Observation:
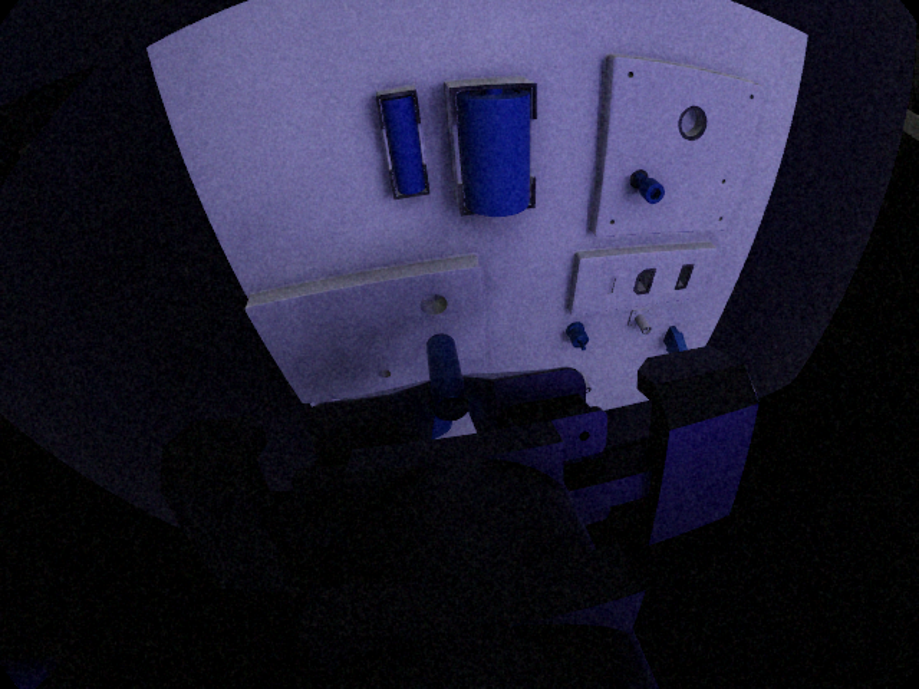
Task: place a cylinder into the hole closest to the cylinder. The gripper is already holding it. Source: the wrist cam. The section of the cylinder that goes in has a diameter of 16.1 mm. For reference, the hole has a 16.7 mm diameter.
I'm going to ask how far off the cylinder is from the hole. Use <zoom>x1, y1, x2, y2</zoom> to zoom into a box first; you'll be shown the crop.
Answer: <zoom>350, 240, 540, 430</zoom>
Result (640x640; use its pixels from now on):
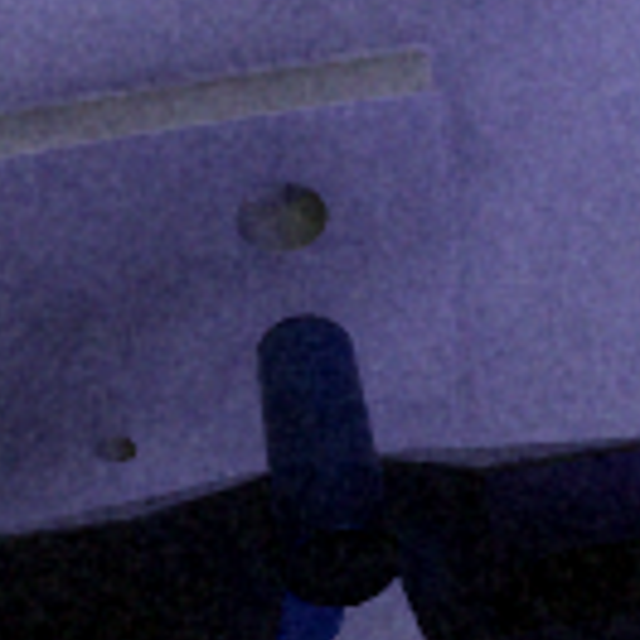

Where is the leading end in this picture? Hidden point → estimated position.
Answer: [304, 353]

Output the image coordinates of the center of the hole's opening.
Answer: [281, 219]

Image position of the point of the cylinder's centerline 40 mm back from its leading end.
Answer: [332, 521]

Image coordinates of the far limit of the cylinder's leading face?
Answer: [310, 392]

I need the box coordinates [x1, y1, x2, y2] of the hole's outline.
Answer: [235, 184, 327, 253]

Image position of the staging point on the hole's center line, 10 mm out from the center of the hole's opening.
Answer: [286, 256]

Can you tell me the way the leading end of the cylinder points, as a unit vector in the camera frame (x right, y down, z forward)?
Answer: [-0.13, -0.58, 0.80]

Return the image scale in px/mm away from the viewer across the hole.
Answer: 4.1

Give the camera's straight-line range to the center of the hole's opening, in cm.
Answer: 23.8 cm

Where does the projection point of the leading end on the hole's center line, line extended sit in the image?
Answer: [301, 363]

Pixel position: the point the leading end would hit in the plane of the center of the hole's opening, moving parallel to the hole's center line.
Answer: [284, 209]

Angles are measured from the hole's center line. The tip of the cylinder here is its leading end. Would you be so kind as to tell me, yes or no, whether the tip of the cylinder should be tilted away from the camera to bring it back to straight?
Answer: No

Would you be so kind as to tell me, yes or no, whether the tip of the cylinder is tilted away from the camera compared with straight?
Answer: Yes
